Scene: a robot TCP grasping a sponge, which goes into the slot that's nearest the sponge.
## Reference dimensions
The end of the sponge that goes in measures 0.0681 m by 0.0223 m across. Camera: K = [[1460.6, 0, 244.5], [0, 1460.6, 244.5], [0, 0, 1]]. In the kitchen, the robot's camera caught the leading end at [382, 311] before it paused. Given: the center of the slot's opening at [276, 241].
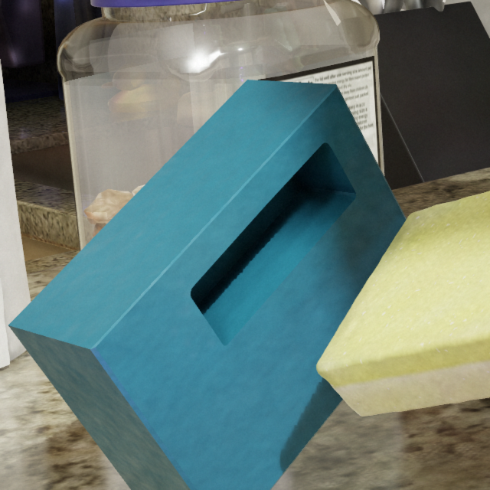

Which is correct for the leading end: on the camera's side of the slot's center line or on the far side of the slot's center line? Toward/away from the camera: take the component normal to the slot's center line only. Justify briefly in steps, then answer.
Leading end at [382, 311], slot at [276, 241]
Gap along the axis ≈ 28.2 mm
Pushed straight in, it lands at [317, 297]
Its miss has a component of 50.3 px away from the camera
Scale that way ≈ 2.31 px/mm
Offset = 50.3 / 2.31 = 21.8 mm
=> far side
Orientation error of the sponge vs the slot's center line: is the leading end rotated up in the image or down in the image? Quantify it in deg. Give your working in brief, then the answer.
Leading end at [382, 311]
30 mm back along its center line: [454, 294]
If it were straight, that would be at [460, 327]
The difference has a component of 31.3 px up in the image
At about 3.52 px/mm, that's 31.3 / 3.52 = 8.9 mm
Its tail end leans asin(8.9 / 30) = 17° that way, so its leading end points down in the image
=> 17° down
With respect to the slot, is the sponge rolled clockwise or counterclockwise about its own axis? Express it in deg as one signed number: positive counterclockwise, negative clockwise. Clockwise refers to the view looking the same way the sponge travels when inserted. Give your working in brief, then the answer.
Across its leading end, its midline runs from [360, 285] to [404, 336]
Matched to the slot, that would run from [361, 285] to [404, 336]
So it's rolled about 1° counterclockwise
=> 1
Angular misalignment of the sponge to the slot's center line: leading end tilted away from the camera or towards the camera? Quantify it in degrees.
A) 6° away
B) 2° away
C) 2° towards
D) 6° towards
A
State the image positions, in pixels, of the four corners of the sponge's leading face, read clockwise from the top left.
[408, 211], [449, 260], [355, 418], [309, 367]
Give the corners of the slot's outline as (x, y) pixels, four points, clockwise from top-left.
[326, 138], [357, 196], [224, 348], [187, 291]
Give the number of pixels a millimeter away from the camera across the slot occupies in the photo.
2.4
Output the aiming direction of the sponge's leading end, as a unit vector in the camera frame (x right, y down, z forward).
[-0.61, 0.19, 0.77]
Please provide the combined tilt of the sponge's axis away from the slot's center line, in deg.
18
